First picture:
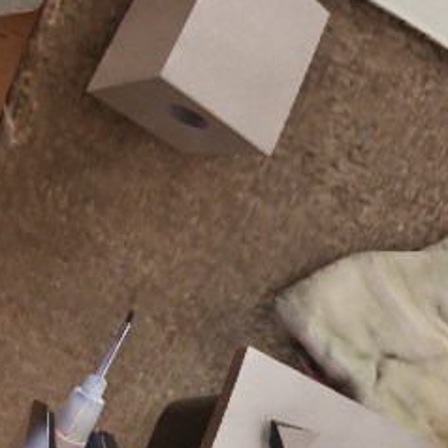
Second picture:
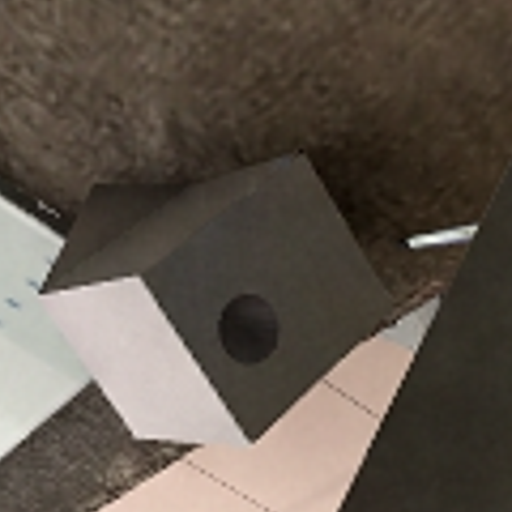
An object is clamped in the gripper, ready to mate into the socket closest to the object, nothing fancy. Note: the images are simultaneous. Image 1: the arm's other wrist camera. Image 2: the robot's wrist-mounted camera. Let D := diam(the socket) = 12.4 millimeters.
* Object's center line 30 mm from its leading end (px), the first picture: [79, 414]
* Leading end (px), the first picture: [133, 310]
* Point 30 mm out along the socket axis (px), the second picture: [352, 320]
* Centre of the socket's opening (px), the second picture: [249, 329]
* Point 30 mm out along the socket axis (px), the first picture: [134, 222]
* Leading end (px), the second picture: [398, 245]
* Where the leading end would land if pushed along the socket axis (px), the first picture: [217, 138]
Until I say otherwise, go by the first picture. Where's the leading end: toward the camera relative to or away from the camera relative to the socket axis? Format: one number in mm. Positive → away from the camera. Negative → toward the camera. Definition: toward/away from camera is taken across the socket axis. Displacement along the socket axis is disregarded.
5.7
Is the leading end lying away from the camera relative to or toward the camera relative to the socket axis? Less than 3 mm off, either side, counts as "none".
Away
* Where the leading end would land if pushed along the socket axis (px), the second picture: [217, 276]
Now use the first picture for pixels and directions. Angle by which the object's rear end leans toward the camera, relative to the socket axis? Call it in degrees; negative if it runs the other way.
0.0
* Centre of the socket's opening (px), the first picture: [186, 116]
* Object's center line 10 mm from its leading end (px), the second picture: [448, 236]
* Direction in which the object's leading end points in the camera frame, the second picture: [-0.59, 0.10, 0.80]
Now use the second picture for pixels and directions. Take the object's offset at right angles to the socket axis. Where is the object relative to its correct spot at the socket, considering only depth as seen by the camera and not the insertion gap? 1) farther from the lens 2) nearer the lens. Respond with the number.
2
